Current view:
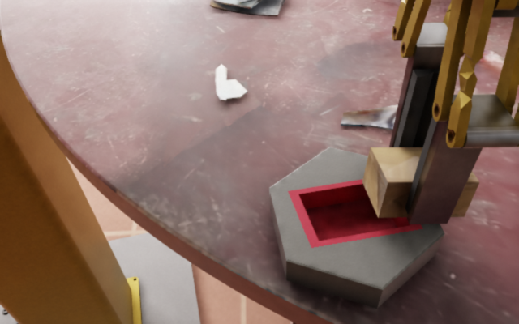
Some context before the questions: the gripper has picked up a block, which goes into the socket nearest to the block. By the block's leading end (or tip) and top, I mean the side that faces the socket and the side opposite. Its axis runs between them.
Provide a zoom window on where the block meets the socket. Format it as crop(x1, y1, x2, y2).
crop(199, 4, 519, 324)
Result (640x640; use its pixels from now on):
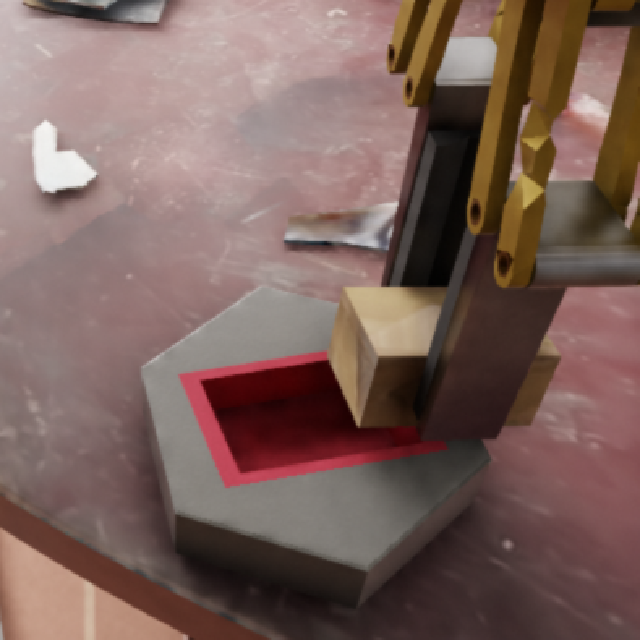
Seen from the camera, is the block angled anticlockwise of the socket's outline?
No
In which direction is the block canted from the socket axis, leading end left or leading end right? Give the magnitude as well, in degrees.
Left, 1°
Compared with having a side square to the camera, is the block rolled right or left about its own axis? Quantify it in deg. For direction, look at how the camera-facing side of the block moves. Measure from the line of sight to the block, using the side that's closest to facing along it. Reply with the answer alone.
Right, 27°
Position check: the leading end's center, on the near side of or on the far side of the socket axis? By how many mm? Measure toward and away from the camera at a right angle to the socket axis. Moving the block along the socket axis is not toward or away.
Far side, 13.2 mm
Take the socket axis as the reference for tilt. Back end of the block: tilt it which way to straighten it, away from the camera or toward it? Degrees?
Toward the camera, 8°
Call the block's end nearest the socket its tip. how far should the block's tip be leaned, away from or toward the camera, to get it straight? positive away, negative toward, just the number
+8°
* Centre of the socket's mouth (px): (308, 410)
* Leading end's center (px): (424, 390)
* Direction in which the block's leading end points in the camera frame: [-0.03, 0.75, 0.66]
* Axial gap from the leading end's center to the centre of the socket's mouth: 6.5 mm
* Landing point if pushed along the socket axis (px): (420, 403)
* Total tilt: 8°
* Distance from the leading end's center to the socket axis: 34.3 mm
